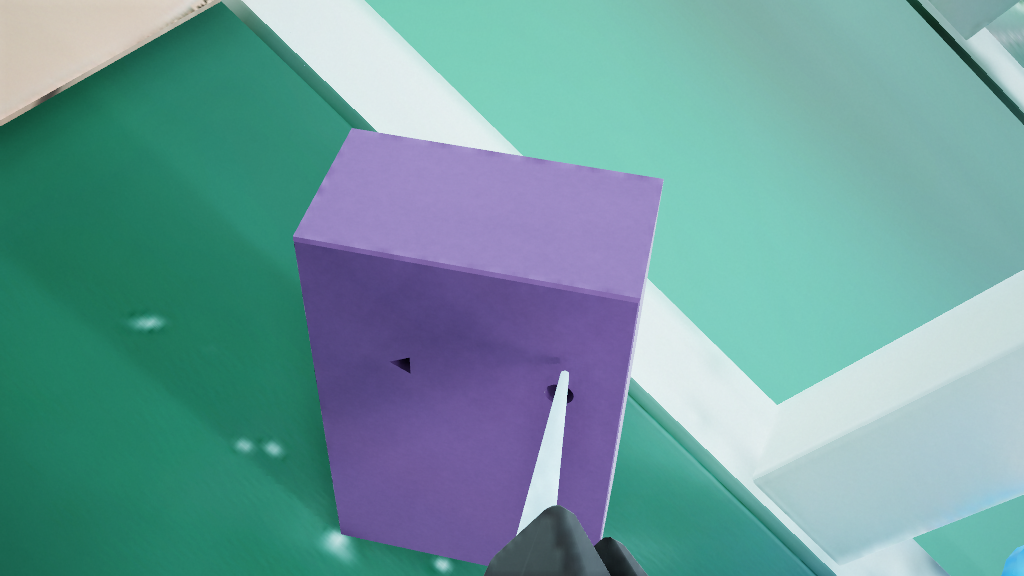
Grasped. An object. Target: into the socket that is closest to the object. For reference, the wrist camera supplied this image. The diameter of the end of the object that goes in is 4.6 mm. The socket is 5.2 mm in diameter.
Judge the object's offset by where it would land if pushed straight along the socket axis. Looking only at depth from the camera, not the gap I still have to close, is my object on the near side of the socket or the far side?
It's on the near side.

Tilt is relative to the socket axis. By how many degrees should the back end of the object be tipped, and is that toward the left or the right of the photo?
3°, toward the left.

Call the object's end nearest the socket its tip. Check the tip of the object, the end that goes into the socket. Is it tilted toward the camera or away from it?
Away from it
